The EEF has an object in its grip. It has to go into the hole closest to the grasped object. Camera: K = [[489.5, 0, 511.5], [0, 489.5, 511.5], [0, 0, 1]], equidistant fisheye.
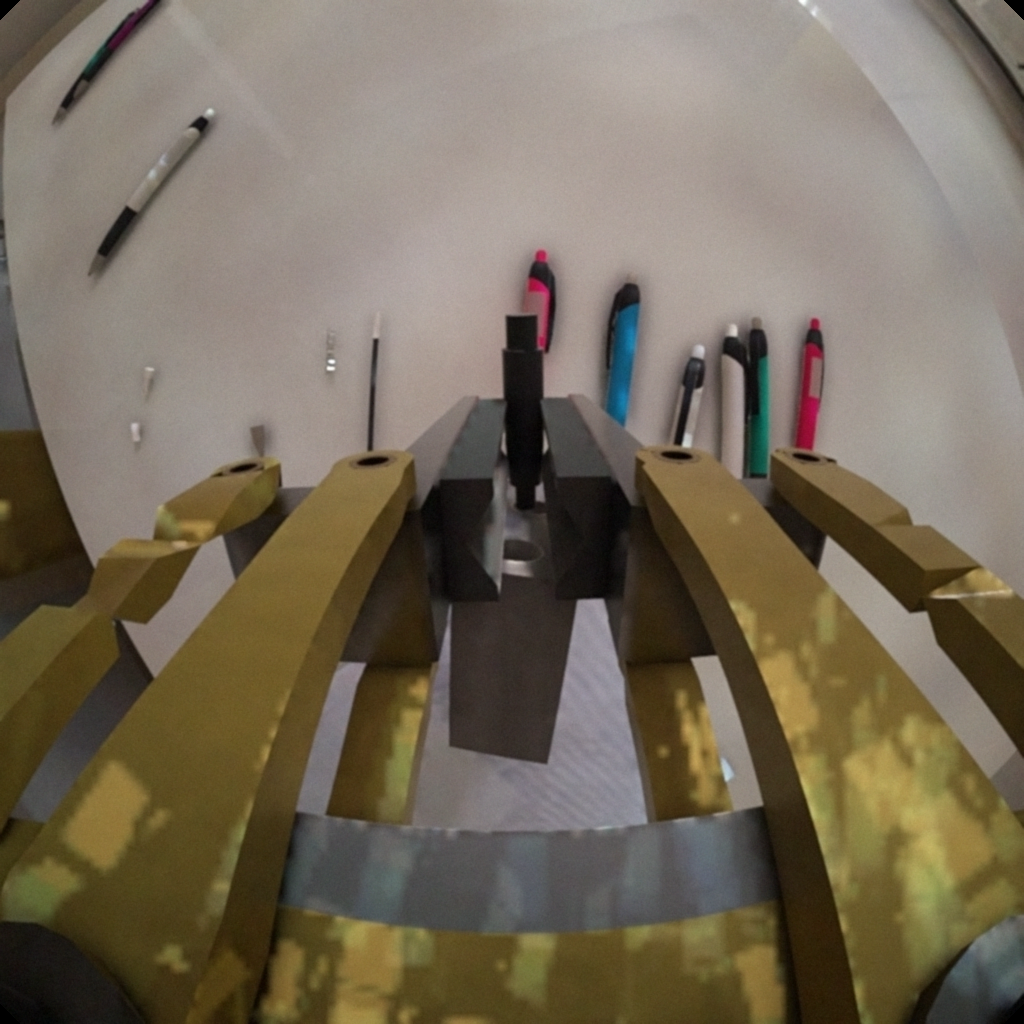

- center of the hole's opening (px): [533, 507]
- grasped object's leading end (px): [525, 505]
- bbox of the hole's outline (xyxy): [512, 500, 554, 514]
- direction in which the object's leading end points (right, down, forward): [0.03, 0.89, 0.45]
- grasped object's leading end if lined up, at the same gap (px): [533, 504]
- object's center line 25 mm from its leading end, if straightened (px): [533, 420]
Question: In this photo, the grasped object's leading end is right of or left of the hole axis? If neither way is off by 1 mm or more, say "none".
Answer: left
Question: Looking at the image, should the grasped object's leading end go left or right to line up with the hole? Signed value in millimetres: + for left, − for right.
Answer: -2
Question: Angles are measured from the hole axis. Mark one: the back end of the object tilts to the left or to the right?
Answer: left
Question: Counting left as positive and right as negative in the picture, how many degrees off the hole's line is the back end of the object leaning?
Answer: 5.8°
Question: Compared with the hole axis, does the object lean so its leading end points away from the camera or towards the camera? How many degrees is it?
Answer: 6.7° away
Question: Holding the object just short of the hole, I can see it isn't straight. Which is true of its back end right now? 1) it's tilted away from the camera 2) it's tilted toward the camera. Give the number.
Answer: 2
